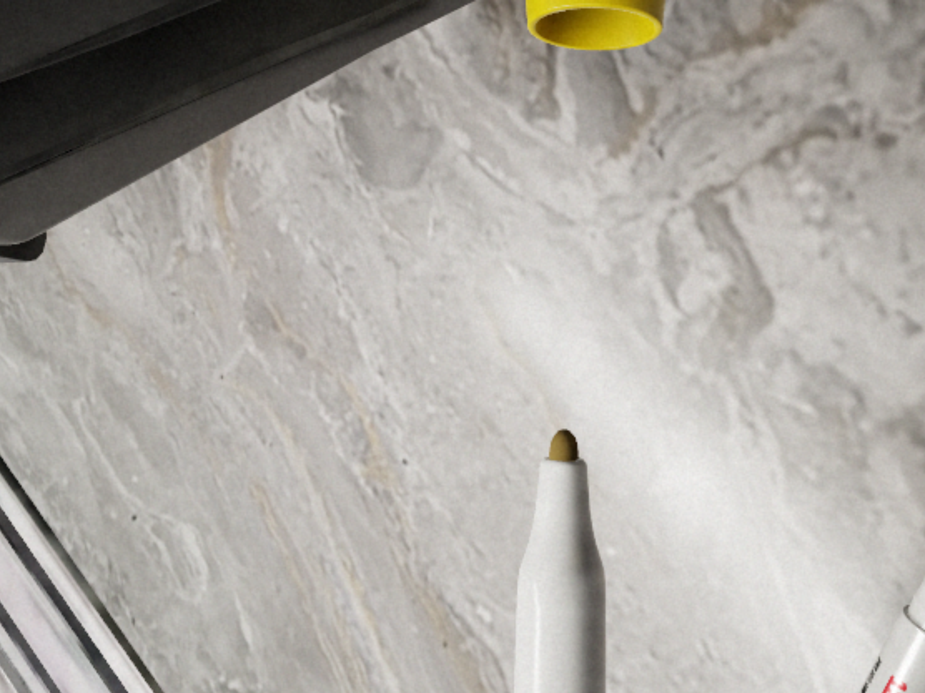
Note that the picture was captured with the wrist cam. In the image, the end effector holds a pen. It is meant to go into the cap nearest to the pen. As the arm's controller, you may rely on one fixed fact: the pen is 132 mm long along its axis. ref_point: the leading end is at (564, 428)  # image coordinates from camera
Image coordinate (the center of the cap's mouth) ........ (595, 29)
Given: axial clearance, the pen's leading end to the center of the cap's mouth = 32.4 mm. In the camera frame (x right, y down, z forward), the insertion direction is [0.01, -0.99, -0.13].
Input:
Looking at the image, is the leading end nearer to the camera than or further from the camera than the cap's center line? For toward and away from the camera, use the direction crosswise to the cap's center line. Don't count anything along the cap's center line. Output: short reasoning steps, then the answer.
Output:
Leading end at (564, 428), cap at (595, 29)
Gap along the axis ≈ 32.4 mm
Pushed straight in, it lands at (565, 39)
Its miss has a component of 10.1 px further from the camera
Scale that way ≈ 4.04 px/mm
Offset = 10.1 / 4.04 = 2.5 mm
=> Further
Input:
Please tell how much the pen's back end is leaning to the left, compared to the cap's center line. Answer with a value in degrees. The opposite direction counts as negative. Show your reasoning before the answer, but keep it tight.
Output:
Leading end at (564, 428)
20 mm back along its center line: (560, 648)
If it were straight, that would be at (563, 649)
The difference has a component of 2.6 px to the left
At about 11.06 px/mm, that's 2.6 / 11.06 = 0.2 mm
Its back end leans asin(0.2 / 20) = 1° that way, so its leading end points to the right
=> 1
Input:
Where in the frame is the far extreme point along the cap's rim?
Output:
(594, 48)
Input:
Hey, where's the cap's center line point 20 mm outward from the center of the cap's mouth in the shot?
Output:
(593, 282)
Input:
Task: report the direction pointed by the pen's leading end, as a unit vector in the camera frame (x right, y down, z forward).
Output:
[0.02, -0.99, -0.15]
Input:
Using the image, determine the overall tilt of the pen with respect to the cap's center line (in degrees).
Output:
1°
